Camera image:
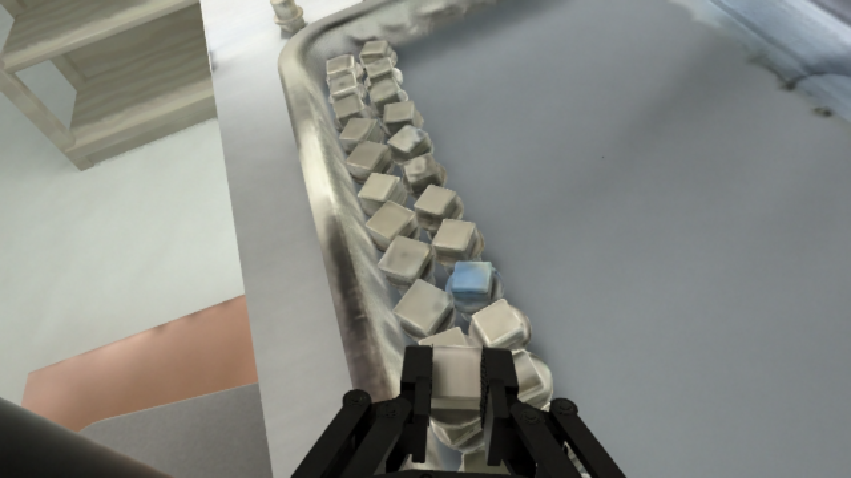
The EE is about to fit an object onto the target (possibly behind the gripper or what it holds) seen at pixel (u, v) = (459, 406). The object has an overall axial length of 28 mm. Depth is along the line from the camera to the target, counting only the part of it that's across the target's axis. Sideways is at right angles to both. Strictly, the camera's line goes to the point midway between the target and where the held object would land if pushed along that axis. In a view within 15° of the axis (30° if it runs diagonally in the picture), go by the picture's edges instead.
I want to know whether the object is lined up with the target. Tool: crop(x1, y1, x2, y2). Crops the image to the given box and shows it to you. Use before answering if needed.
crop(370, 298, 550, 478)
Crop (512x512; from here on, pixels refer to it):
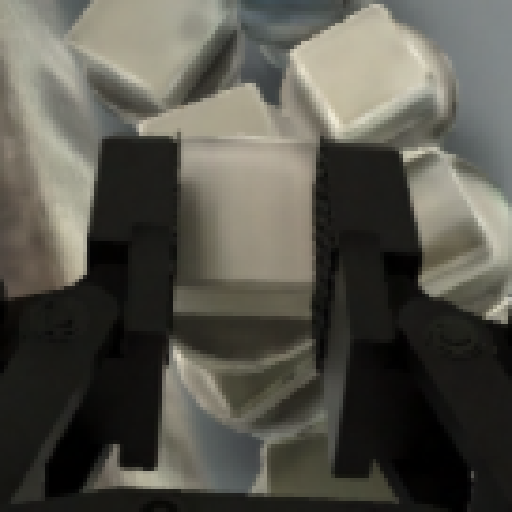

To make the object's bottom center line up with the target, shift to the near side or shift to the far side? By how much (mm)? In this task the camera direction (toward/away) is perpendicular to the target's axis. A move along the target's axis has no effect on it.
far side, 3.9 mm

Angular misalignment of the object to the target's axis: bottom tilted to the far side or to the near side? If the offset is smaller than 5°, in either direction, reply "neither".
far side

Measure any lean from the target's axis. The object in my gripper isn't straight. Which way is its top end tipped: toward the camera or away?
Toward the camera.

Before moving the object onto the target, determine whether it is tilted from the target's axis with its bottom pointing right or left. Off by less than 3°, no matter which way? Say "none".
left

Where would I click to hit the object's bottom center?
(232, 298)

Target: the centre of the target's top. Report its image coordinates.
(253, 309)

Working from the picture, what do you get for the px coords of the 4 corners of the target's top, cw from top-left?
(148, 293), (273, 205), (363, 326), (231, 421)

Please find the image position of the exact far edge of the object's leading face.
(202, 228)

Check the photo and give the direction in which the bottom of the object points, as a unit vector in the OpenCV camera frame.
[-0.01, 0.60, 0.80]

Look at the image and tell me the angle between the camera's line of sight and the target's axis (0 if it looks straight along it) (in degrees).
23°

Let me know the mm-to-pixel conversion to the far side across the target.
7.2

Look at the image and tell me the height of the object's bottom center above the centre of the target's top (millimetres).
15.1 mm

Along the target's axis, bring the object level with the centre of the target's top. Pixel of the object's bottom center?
(252, 341)

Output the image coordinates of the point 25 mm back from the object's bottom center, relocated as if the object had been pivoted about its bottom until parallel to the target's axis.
(193, 215)
